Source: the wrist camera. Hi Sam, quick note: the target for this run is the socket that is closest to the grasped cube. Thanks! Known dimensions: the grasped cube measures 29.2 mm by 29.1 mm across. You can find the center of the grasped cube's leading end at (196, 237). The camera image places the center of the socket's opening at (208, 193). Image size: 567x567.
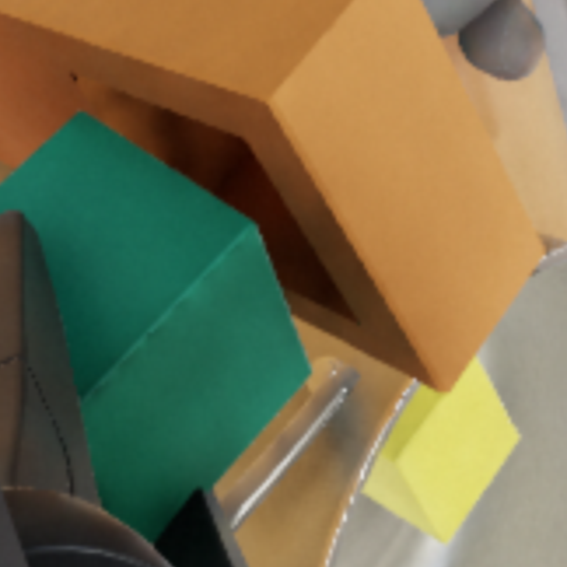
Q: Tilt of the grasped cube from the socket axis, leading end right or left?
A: Right
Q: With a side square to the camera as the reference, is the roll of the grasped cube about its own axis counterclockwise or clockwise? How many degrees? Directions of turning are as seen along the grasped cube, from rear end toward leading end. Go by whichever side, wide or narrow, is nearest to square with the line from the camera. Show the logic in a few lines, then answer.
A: Across its leading end, its midline runs from (116, 181) to (288, 301)
Square to the camera, that would run from (110, 148) to (287, 331)
So it's rolled about 36° counterclockwise
Answer: Counterclockwise, 36 degrees
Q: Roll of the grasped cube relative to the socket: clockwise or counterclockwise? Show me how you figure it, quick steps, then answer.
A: Across its leading end, its midline runs from (116, 181) to (288, 301)
Matched to the socket, that would run from (124, 196) to (281, 285)
So it's rolled about 11° clockwise
Answer: Clockwise
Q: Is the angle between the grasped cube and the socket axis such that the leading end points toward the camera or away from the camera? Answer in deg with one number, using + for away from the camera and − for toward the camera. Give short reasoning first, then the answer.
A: If it were straight, the grasped cube would be seen about 74° from end-on
It's seen about 74° from end-on
Its rear end leans 74 - 74 = 0°
Answer: 0
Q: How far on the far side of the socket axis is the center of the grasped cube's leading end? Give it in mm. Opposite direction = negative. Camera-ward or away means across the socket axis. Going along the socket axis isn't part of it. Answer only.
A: 6.7
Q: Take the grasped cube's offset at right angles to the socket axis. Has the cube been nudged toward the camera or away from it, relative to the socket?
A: Away from it
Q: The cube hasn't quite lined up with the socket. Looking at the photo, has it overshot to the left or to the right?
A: It has overshot to the right.
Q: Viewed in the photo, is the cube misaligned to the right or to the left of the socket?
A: Right
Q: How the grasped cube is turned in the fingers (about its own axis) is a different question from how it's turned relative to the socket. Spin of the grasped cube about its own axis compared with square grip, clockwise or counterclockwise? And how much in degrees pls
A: Clockwise, 14 degrees
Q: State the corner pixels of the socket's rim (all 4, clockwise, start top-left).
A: (68, 71), (245, 138), (361, 326), (180, 235)
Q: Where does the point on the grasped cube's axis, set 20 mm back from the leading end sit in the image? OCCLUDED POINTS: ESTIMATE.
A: (76, 359)
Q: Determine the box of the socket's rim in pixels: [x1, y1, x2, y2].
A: [68, 71, 361, 326]
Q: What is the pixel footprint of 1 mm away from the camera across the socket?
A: 2.6
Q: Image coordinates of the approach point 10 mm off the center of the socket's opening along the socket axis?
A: (153, 258)
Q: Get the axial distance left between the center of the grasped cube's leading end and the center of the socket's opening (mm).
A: 3.0 mm
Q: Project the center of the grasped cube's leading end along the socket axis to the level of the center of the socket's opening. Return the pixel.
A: (211, 218)
